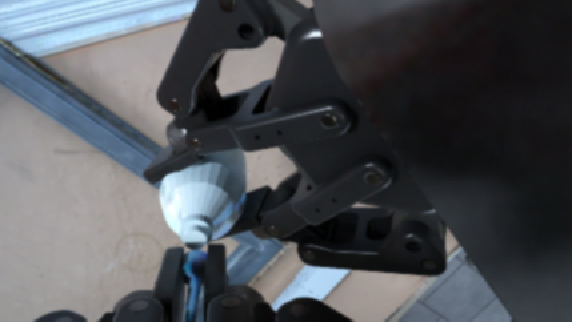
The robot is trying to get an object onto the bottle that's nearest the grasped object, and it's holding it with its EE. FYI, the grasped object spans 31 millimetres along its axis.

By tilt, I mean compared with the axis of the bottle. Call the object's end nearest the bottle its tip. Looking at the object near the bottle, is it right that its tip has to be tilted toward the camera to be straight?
Yes
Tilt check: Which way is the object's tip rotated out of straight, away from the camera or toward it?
The tip is rotated 4° away from the camera.
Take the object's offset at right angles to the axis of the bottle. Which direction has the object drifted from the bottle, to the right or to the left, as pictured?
It has drifted to the right.
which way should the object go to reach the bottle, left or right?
left
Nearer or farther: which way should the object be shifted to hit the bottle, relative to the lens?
Nearer
